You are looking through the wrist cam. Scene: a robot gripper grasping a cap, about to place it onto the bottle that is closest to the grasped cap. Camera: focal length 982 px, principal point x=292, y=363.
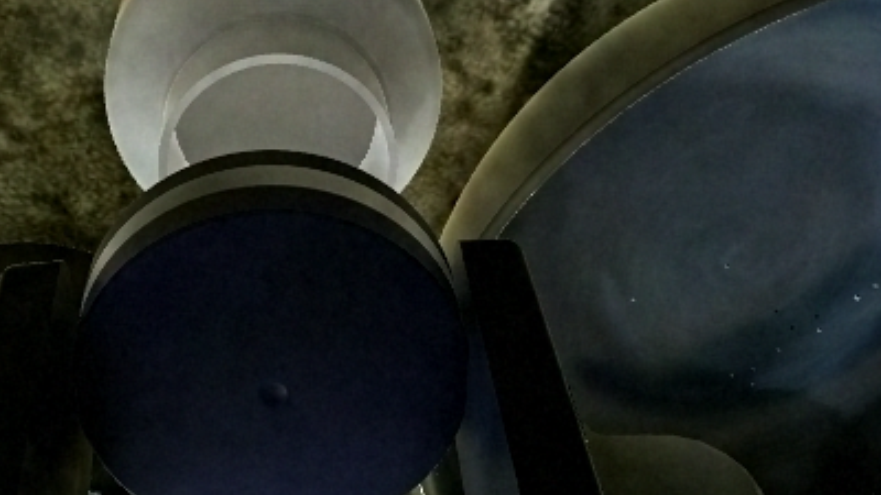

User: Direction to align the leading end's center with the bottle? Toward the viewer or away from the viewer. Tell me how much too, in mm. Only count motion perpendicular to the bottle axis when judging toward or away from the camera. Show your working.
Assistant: Leading end at x=270, y=324, bottle at x=278, y=170
Gap along the axis ≈ 31.0 mm
Pushed straight on, it lands at x=265, y=184
Its miss has a component of 13.5 px away from the viewer
Scale that way ≈ 6.74 px/mm
Offset = 13.5 / 6.74 = 2.0 mm
=> 2.0 mm toward
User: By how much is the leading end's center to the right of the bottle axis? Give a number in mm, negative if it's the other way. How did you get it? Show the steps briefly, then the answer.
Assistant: Leading end at x=270, y=324, bottle at x=278, y=170
Gap along the axis ≈ 31.0 mm
Pushed straight on, it lands at x=265, y=184
Its miss has a component of 13.6 px to the left
Scale that way ≈ 7.55 px/mm
Offset = 13.6 / 7.55 = 1.8 mm
=> -1.8
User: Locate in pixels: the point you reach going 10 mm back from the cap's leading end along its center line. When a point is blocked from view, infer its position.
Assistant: x=272, y=375
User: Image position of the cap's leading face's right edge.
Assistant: x=455, y=315
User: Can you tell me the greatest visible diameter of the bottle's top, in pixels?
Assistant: 242
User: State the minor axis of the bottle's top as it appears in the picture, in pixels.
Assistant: 217
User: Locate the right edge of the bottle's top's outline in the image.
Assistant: x=399, y=164
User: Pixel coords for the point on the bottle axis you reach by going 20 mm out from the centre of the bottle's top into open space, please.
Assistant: x=283, y=253
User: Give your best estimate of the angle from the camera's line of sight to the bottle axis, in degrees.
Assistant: 28
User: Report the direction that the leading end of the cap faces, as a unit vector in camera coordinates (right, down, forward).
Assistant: [-0.04, -0.54, 0.84]
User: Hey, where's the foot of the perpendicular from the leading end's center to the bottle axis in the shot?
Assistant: x=286, y=308
